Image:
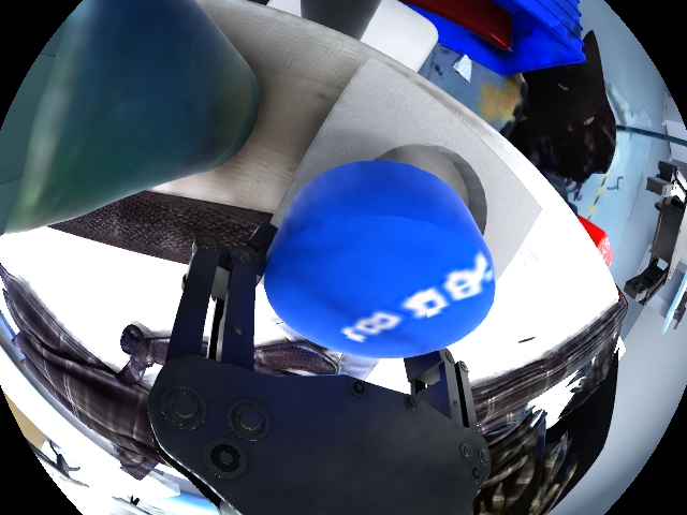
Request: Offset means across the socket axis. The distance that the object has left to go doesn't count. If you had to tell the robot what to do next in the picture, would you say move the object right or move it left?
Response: I'd say move it right.
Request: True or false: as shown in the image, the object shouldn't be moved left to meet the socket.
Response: True
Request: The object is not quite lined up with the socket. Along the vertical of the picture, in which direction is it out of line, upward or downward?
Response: Downward
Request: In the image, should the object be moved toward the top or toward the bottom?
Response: Top
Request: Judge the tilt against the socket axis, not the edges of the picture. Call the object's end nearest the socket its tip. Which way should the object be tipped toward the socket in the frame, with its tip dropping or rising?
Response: dropping
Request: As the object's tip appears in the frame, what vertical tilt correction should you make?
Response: Tip tilted down
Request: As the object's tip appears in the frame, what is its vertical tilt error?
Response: Tip tilted up
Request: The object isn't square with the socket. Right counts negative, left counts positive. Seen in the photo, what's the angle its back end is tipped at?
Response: 14.2°
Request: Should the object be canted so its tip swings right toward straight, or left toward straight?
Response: Left
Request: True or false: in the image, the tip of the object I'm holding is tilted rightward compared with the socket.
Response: True
